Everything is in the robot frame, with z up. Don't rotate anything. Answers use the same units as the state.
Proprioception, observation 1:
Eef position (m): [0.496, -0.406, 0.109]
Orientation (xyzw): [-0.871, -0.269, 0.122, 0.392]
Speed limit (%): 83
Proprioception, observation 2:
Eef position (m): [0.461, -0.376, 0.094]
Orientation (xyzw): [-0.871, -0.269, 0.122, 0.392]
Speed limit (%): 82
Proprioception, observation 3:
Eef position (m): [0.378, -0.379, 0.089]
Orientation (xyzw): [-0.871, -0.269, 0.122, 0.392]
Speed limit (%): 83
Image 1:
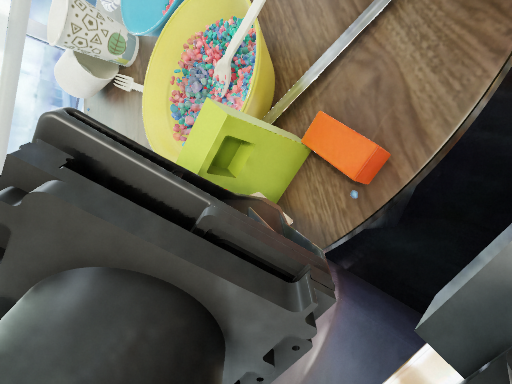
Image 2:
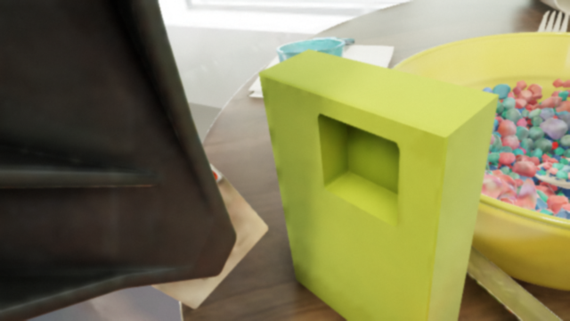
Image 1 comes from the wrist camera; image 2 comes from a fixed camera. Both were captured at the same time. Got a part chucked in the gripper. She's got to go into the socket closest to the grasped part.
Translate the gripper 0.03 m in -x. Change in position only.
[-0.030, 0.000, 0.000]

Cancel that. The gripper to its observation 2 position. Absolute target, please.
[0.461, -0.376, 0.094]
